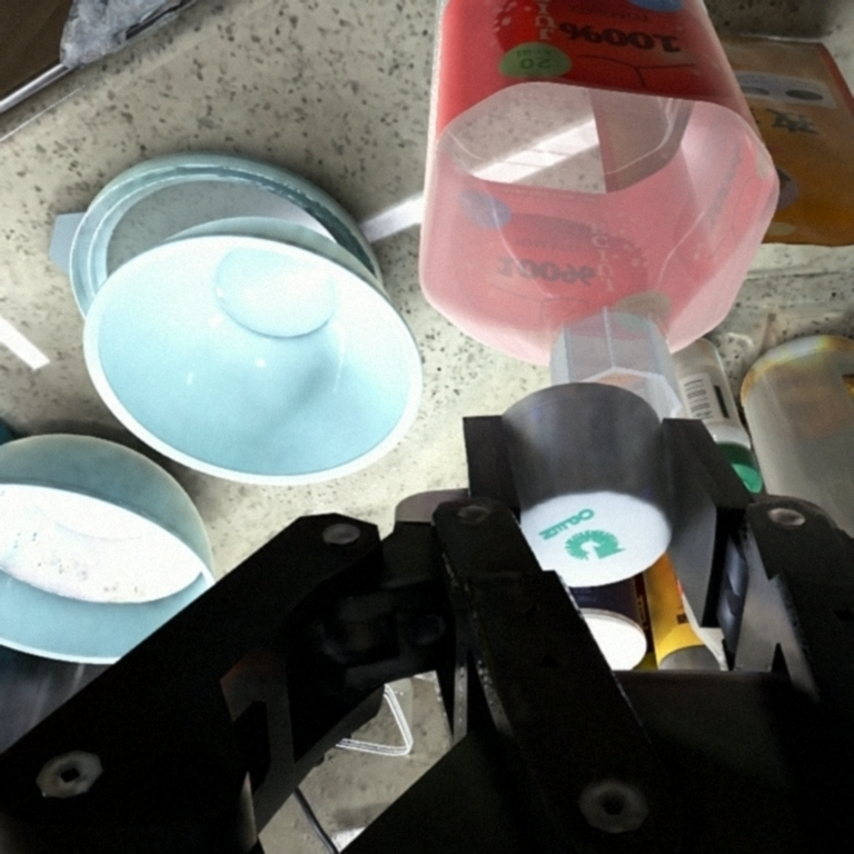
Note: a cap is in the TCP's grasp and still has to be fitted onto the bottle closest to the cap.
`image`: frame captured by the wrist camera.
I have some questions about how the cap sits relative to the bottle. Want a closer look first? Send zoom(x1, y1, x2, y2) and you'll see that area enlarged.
zoom(260, 120, 780, 640)
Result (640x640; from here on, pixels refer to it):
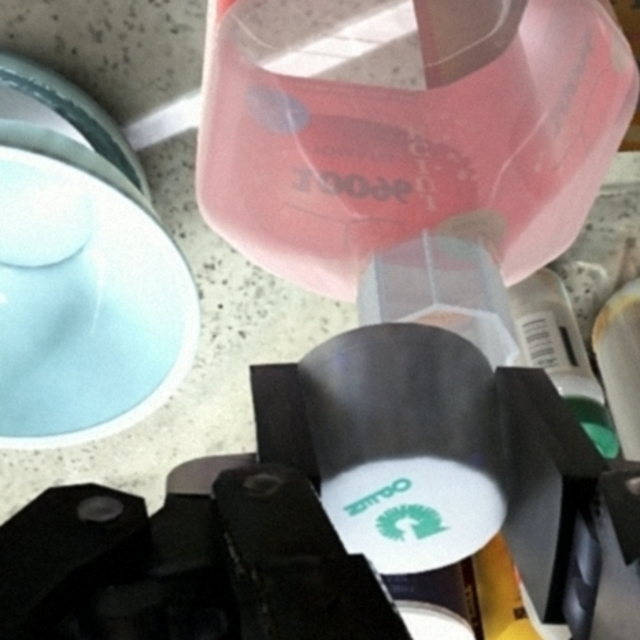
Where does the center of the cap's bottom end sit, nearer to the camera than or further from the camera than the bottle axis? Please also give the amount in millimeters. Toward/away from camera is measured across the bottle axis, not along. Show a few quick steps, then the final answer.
Leading end at [387, 395], bottle at [440, 359]
Gap along the axis ≈ 22.5 mm
Pushed straight on, it lands at [376, 298]
Its miss has a component of 69.3 px nearer to the camera
Scale that way ≈ 4.1 px/mm
Offset = 69.3 / 4.1 = 16.9 mm
Answer: Nearer, 16.9 mm
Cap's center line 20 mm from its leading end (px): [401, 500]
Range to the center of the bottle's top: 20.3 cm
